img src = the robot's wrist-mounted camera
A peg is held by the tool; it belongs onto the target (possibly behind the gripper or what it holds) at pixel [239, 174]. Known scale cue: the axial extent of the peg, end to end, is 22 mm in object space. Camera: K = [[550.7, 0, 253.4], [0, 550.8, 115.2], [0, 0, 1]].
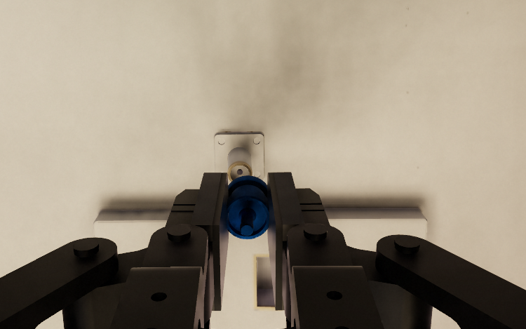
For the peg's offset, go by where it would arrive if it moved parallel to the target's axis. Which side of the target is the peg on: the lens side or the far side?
the far side
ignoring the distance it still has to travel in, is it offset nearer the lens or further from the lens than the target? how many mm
further from the lens, 3.2 mm
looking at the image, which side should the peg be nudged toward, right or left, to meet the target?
left
